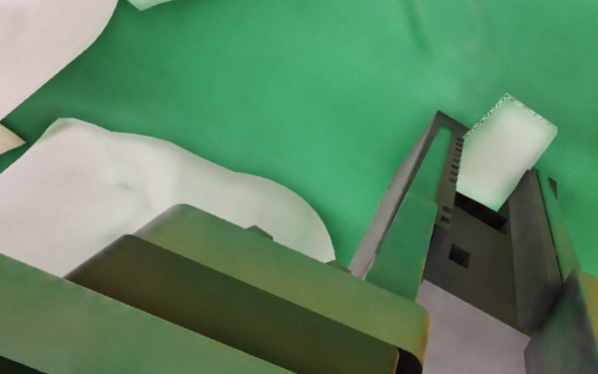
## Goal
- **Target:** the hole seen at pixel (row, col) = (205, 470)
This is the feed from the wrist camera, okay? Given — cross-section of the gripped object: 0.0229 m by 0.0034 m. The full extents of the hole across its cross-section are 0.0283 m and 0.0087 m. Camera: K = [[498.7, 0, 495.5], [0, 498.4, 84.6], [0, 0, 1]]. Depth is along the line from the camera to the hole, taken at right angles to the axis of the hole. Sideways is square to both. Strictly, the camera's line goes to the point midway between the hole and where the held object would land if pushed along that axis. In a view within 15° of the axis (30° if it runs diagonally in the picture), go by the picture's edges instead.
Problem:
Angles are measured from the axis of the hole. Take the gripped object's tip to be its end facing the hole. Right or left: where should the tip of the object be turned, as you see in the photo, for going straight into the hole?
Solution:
right
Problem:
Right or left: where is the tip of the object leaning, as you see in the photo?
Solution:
left
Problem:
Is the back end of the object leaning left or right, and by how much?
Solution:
Right, 3°
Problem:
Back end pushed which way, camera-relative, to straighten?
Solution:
Away from the camera.
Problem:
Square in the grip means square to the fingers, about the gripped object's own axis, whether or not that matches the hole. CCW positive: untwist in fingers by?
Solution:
-7°
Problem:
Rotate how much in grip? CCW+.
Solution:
-7°
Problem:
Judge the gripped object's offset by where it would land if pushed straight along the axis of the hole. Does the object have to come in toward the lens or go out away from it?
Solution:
out
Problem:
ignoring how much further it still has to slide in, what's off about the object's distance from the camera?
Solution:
it's too close
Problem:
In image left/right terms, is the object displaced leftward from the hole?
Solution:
Yes
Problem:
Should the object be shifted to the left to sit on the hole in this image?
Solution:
No
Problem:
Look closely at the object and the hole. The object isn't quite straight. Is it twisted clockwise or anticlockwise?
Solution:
anticlockwise
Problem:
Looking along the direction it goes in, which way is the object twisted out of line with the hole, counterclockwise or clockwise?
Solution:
It's twisted 7° counterclockwise out of line.
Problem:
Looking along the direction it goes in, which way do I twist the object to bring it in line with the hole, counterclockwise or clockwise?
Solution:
Twist it 7° clockwise.
